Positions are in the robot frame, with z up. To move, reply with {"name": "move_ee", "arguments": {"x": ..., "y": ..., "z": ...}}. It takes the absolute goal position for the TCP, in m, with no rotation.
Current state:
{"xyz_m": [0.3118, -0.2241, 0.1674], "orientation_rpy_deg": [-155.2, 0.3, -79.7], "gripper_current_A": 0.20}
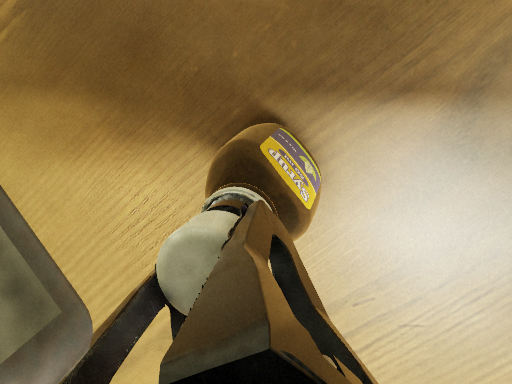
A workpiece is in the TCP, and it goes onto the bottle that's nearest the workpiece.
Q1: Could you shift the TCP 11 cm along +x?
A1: {"name": "move_ee", "arguments": {"x": 0.4218, "y": -0.2241, "z": 0.1674}}

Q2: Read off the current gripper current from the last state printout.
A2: 0.20 A
